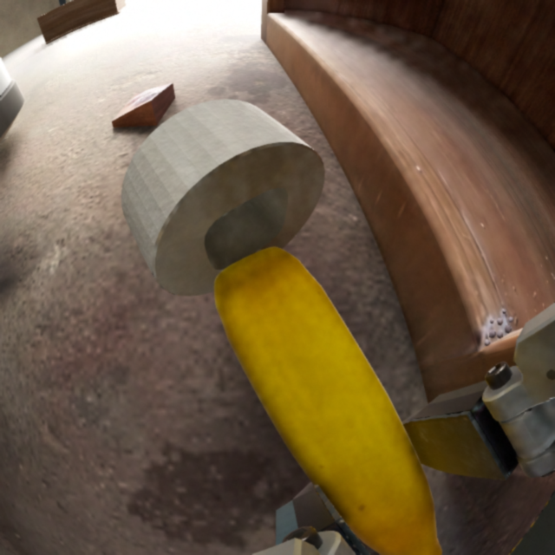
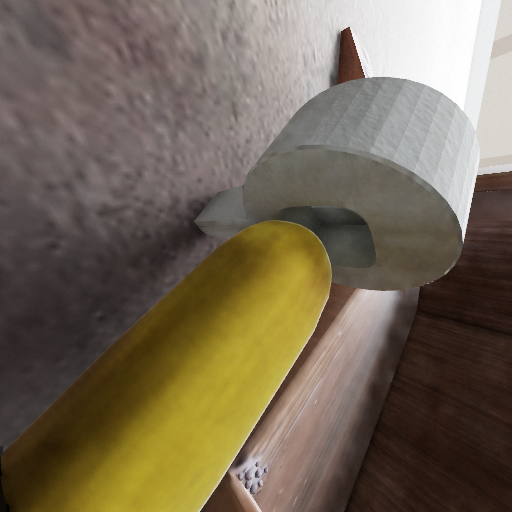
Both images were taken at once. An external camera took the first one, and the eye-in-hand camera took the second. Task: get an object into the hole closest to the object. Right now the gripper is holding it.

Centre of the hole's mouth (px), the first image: (248, 231)
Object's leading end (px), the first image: (245, 267)
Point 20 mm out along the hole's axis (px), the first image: (285, 277)
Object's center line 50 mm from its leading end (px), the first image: (325, 406)
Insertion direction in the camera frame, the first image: [-0.60, -0.75, 0.28]
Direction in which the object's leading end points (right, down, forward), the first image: [-0.49, -0.85, 0.21]
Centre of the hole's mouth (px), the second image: (322, 239)
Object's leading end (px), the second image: (298, 246)
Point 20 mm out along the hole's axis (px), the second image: (297, 288)
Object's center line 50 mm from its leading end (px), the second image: (177, 389)
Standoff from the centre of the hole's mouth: 9 mm
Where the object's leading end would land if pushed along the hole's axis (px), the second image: (309, 224)
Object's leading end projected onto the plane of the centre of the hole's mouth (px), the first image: (230, 246)
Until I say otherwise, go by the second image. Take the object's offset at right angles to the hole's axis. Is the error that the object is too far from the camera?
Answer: No
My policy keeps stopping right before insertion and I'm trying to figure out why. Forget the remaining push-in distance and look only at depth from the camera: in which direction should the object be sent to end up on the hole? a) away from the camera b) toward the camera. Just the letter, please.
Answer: a
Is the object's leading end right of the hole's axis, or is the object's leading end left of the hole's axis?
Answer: Left
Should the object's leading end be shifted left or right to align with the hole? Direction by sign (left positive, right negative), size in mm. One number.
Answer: -6
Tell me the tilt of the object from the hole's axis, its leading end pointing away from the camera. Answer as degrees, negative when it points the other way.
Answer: 2
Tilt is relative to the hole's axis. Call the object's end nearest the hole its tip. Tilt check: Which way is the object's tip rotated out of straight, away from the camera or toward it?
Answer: The tip is rotated 2° away from the camera.
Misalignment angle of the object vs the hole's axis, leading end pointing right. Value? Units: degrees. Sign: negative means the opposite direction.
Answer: 10
